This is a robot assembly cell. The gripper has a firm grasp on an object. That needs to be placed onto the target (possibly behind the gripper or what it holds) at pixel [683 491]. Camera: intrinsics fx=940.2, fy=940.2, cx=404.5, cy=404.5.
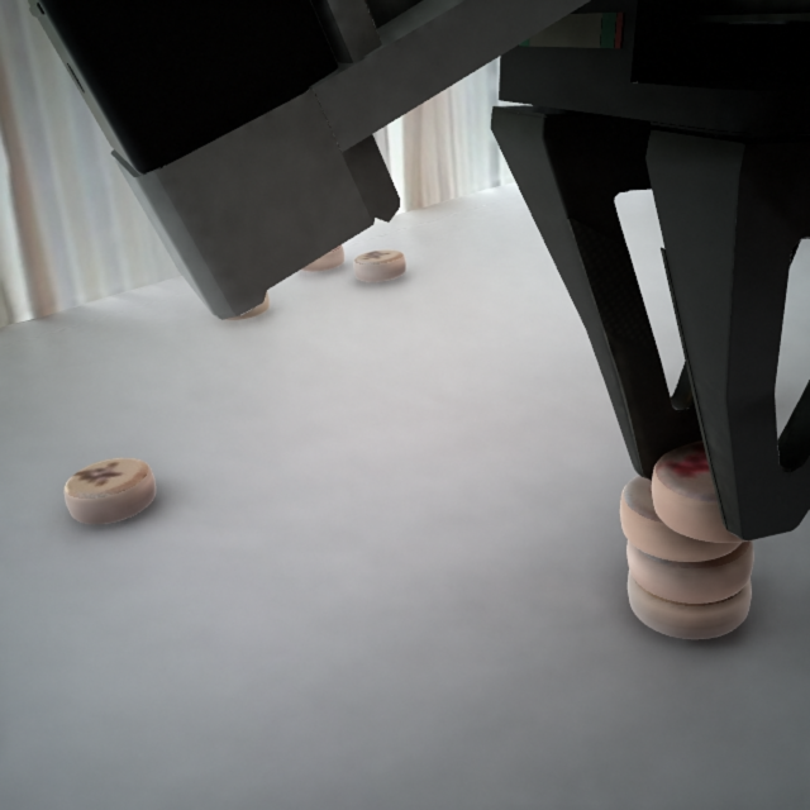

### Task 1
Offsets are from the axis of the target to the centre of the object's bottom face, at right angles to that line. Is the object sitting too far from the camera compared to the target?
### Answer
No

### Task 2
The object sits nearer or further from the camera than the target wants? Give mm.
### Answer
Nearer, 11.2 mm.

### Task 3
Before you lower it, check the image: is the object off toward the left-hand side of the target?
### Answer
No

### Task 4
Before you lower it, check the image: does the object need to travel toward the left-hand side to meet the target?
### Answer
Yes
